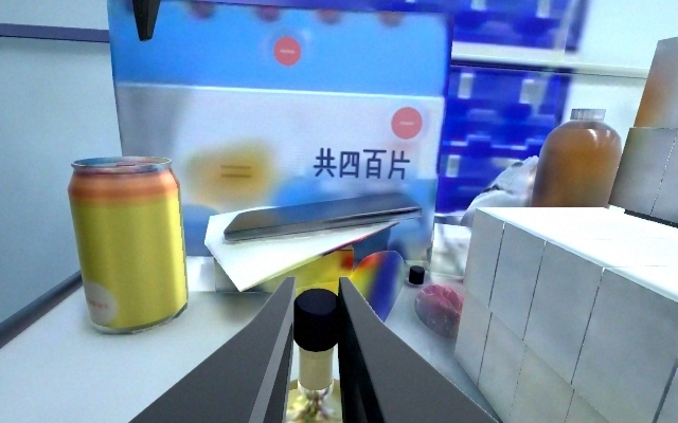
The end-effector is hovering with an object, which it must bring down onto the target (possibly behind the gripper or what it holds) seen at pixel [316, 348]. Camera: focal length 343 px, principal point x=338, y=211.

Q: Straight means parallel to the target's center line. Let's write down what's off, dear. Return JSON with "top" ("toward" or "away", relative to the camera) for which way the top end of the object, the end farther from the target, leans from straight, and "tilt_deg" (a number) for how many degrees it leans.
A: {"top": "toward", "tilt_deg": 6}
